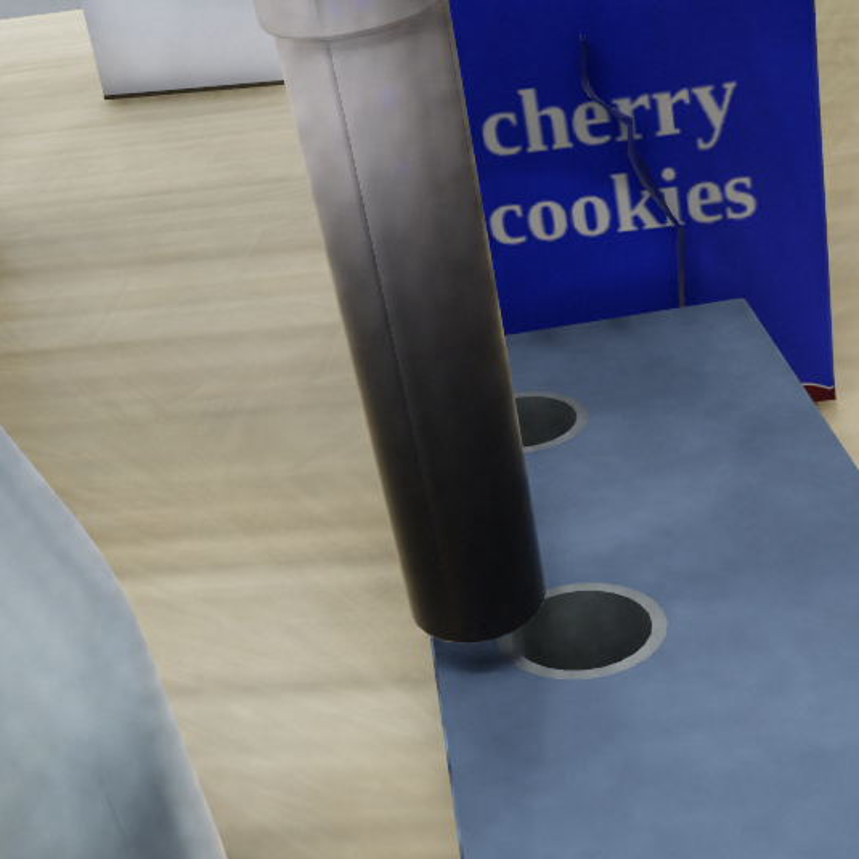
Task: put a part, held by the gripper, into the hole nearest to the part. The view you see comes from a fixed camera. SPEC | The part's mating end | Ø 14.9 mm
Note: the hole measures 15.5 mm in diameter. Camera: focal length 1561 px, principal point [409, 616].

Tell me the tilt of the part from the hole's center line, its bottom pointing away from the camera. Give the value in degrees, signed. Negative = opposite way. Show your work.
If it were straight, the part would be seen about 57° from end-on
It's seen about 53° from end-on
Its top leans 57 - 53 = 4° closer to the camera, so its bottom points farther from the camera
Answer: +4
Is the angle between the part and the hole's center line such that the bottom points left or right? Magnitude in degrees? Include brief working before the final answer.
Bottom at [478, 602]
50 mm back along its center line: [390, 163]
If it were straight, that would be at [414, 144]
The difference has a component of 24.9 px left
At about 11.12 px/mm, that's 24.9 / 11.12 = 2.2 mm
Its top leans asin(2.2 / 50) = 3° that way, so its bottom points right
Answer: 3° right
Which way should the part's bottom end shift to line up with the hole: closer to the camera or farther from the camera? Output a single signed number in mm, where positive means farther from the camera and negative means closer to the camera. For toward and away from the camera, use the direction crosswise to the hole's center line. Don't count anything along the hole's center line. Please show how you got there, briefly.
Bottom at [478, 602], hole at [581, 629]
Gap along the axis ≈ 6.0 mm
Pushed straight in, it lands at [484, 647]
Its miss has a component of 6.8 px closer to the camera
Scale that way ≈ 5.11 px/mm
Offset = 6.8 / 5.11 = 1.3 mm
Answer: +1.3
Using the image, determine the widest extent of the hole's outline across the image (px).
142
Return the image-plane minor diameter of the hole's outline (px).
79
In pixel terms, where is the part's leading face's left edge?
[410, 612]
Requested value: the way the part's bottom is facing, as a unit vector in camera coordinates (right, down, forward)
[0.18, 0.77, 0.60]
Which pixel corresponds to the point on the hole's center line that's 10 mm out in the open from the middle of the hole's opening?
[573, 552]
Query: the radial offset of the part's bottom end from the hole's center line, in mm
10.8
